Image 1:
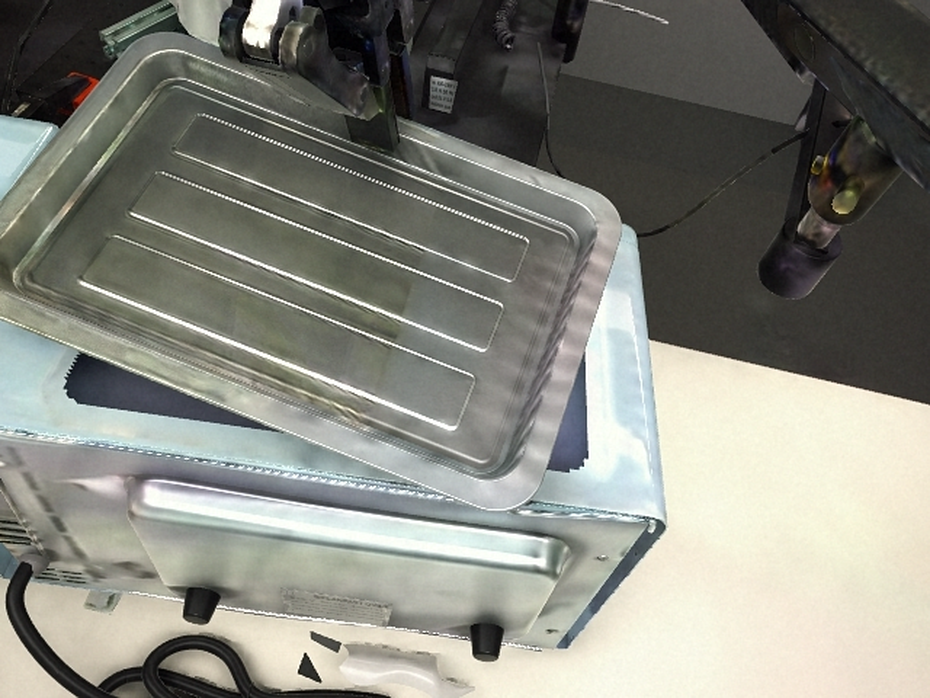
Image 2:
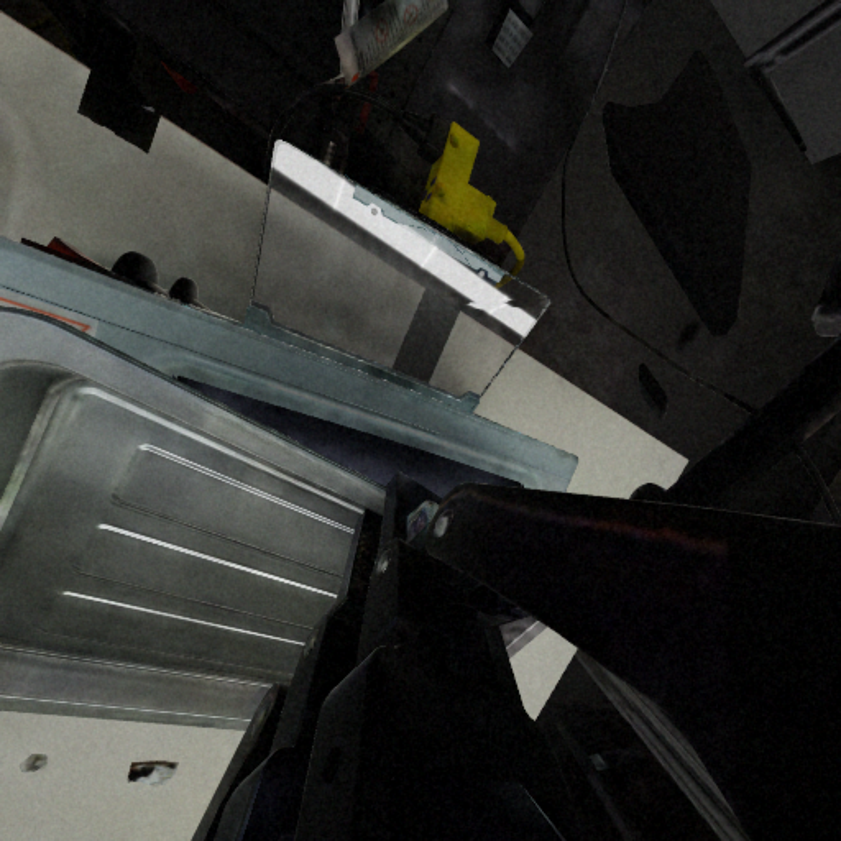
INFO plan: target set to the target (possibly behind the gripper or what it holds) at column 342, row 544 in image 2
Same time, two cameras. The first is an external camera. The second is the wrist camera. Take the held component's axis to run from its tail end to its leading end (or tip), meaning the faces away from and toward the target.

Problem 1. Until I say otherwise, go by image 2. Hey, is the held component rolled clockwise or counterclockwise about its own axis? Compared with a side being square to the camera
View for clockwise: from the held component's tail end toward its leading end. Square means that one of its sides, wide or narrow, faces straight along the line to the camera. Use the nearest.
Clockwise
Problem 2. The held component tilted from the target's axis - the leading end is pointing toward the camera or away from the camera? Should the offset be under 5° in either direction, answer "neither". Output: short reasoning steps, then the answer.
If it were straight, the held component would be seen about 42° from end-on
It's seen about 55° from end-on
Its tail end leans 55 - 42 = 13° away from the camera, so its leading end points toward the camera
=> Toward
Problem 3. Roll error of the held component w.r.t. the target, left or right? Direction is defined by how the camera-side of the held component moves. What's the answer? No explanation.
Right
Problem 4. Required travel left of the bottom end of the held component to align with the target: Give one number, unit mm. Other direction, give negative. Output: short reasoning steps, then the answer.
Leading end at (302, 602), target at (342, 544)
Gap along the axis ≈ 38.8 mm
Pushed straight in, it lands at (309, 547)
Its miss has a component of 32.3 px left
Scale that way ≈ 1.84 px/mm
Offset = 32.3 / 1.84 = 17.6 mm
=> -17.6
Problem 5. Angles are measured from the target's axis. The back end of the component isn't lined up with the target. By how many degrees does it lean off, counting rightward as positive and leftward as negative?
-3°
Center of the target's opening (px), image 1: (356, 315)
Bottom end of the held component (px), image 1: (316, 258)
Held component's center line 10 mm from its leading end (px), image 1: (315, 245)
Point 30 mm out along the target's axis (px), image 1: (358, 270)
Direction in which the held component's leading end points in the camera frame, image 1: [-0.13, 0.42, 0.90]
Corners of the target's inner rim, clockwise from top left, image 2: (154, 364), (532, 484), (456, 654), (79, 628)
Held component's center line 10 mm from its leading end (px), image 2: (298, 625)
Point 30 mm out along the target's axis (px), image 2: (343, 582)
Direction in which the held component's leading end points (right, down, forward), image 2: [-0.19, -0.42, 0.89]
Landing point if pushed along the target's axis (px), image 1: (317, 318)
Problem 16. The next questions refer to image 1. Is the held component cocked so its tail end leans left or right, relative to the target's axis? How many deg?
Left, 2°
